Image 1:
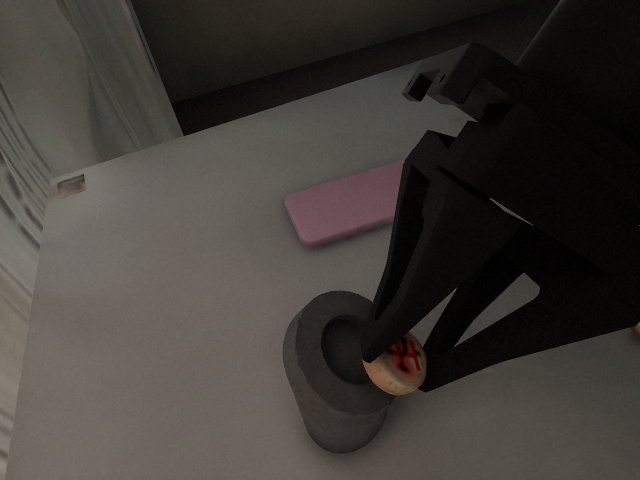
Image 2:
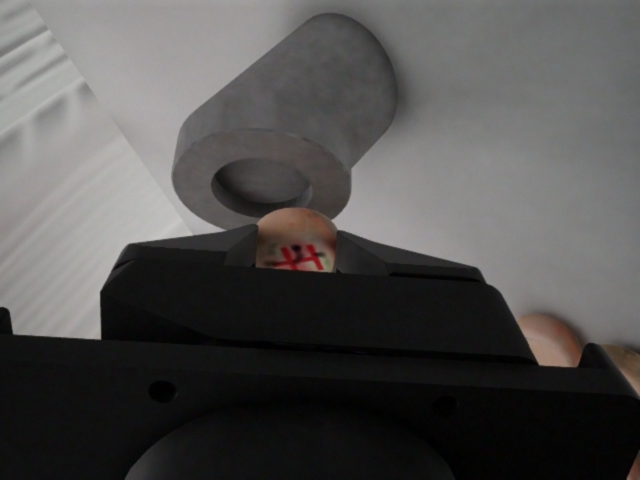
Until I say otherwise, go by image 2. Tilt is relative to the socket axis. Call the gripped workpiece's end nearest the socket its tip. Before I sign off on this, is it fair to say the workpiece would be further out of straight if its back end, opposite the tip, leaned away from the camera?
No
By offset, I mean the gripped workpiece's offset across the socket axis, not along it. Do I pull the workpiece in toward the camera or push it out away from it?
Pull it in toward the camera, 5.5 mm.
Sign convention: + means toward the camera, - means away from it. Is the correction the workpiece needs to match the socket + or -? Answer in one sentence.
The correction is +.
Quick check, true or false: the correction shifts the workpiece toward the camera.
True
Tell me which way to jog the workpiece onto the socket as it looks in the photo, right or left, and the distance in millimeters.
Left, 11.4 millimeters
